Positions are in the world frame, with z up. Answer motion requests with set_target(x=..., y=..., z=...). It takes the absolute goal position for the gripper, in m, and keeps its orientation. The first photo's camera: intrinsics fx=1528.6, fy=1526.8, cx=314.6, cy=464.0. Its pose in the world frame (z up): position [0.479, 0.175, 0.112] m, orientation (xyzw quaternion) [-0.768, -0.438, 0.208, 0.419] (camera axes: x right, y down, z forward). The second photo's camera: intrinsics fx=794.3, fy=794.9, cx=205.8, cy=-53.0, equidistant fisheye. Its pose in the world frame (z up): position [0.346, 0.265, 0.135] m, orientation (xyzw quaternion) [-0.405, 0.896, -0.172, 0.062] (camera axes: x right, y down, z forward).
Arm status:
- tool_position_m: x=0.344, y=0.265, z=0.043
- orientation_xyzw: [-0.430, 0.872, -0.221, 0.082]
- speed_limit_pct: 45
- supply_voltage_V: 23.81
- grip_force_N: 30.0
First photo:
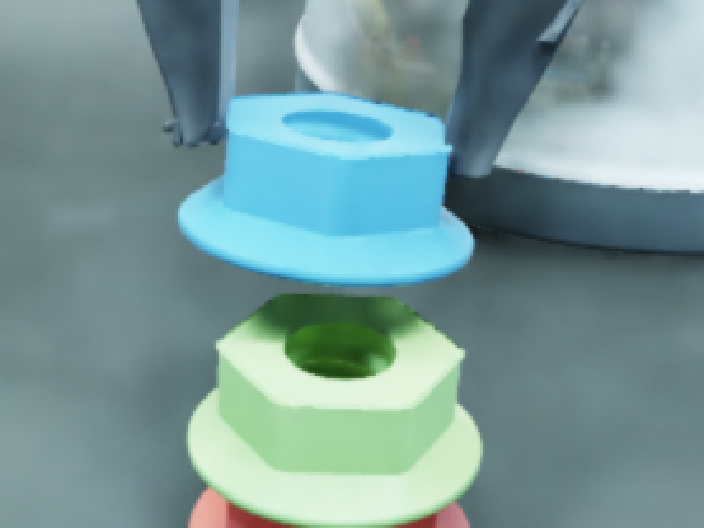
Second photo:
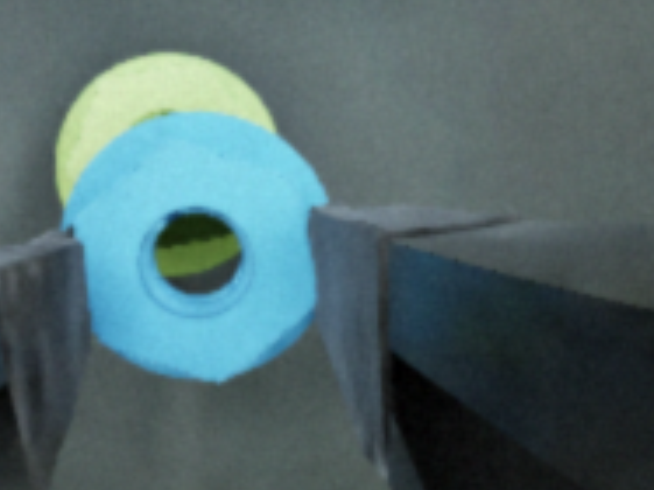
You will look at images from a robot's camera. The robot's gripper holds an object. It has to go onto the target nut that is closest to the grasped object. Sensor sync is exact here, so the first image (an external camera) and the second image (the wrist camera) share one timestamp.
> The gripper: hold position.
set_target(x=0.344, y=0.265, z=0.043)
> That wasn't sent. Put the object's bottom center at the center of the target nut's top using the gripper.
set_target(x=0.356, y=0.260, z=0.036)
